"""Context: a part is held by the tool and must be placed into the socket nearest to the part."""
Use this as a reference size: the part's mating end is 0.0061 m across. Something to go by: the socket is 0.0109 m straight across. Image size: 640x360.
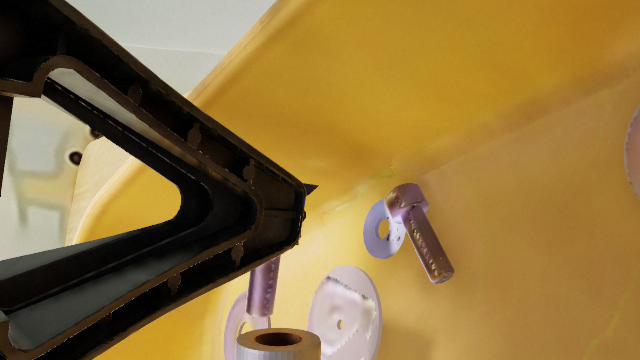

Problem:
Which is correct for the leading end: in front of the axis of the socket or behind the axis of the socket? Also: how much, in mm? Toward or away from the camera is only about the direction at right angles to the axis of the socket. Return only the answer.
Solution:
5.7 mm in front
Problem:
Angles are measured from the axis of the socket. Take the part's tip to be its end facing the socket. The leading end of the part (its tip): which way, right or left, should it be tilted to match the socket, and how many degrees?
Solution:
Right, 7°
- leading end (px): (258, 314)
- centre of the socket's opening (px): (278, 339)
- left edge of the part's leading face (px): (244, 312)
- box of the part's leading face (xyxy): [244, 309, 272, 318]
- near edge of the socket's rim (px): (278, 346)
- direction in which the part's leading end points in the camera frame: [-0.13, 0.99, 0.06]
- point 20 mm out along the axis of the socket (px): (279, 251)
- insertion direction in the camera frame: [-0.01, 1.00, 0.03]
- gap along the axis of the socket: 7.2 mm
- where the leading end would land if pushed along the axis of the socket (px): (258, 346)
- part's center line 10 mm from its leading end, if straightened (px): (259, 268)
